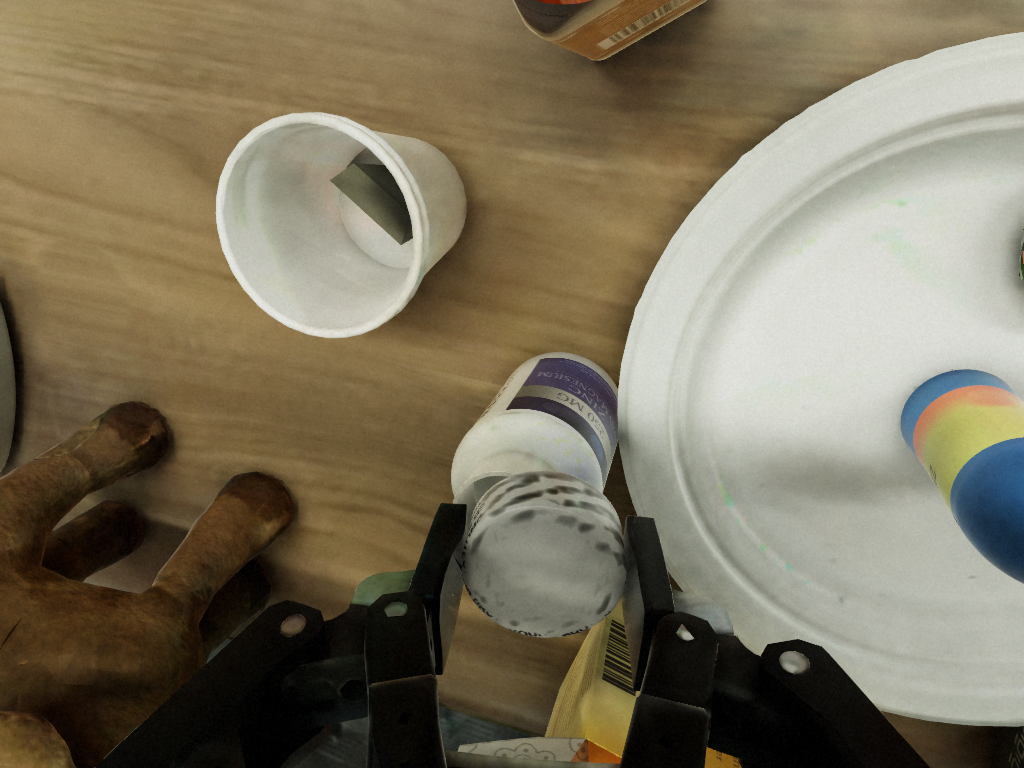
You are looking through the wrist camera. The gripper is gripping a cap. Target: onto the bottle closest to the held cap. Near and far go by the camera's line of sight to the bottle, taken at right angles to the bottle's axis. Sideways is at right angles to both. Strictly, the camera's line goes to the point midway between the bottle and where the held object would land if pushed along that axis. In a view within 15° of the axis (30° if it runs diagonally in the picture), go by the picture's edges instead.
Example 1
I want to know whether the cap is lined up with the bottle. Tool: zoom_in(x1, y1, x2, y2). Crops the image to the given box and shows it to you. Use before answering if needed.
zoom_in(380, 290, 780, 690)
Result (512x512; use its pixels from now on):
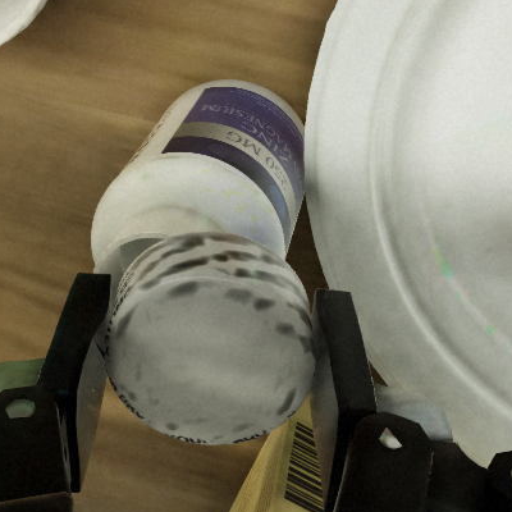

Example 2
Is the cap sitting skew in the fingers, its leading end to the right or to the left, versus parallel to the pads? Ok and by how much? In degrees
1 degree right

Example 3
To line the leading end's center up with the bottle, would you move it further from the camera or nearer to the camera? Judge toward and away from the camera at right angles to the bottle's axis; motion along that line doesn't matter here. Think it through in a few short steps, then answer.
Leading end at [212, 310], bottle at [160, 298]
Gap along the axis ≈ 6.7 mm
Pushed straight on, it lands at [218, 293]
Its miss has a component of 29.3 px nearer to the camera
Scale that way ≈ 3.99 px/mm
Offset = 29.3 / 3.99 = 7.3 mm
Final answer: further

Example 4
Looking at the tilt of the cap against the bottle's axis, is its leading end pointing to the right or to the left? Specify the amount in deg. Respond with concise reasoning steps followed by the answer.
Leading end at [212, 310]
10 mm back along its center line: [209, 341]
If it were straight, that would be at [200, 339]
The difference has a component of 8.9 px to the right
At about 5.31 px/mm, that's 8.9 / 5.31 = 1.7 mm
Its rear end leans asin(1.7 / 10) = 10° that way, so its leading end points to the left
Final answer: 10 degrees left

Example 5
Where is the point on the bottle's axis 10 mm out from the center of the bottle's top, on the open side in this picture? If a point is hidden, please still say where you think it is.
[147, 324]

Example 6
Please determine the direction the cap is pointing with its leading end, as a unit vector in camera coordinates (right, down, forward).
[0.09, -0.38, 0.92]

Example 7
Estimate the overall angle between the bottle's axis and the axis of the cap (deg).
10
